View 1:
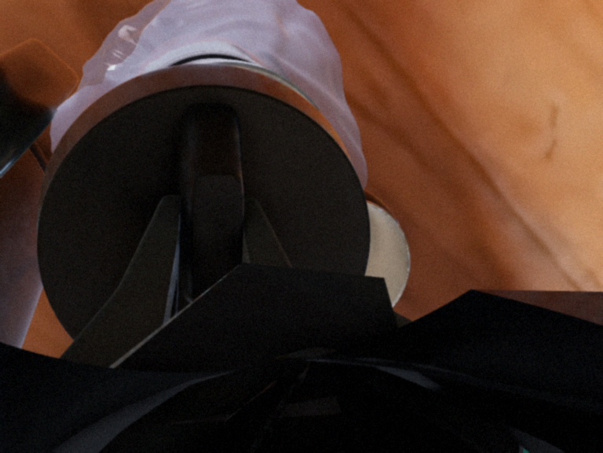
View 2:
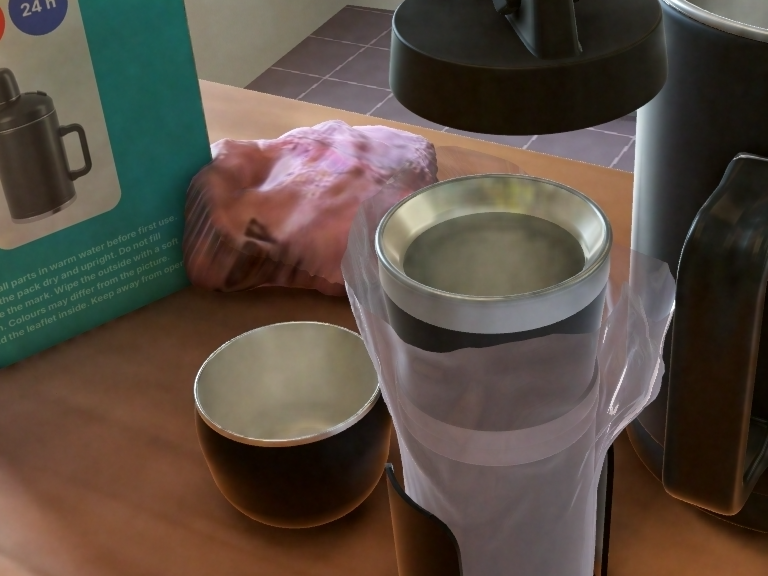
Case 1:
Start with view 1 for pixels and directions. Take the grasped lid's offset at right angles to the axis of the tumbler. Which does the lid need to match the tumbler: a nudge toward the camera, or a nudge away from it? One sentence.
It needs a nudge away from the camera.

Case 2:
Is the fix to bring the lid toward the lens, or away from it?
Away from the lens, 5.5 mm.

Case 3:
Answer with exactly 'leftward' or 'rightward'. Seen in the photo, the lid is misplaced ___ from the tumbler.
leftward
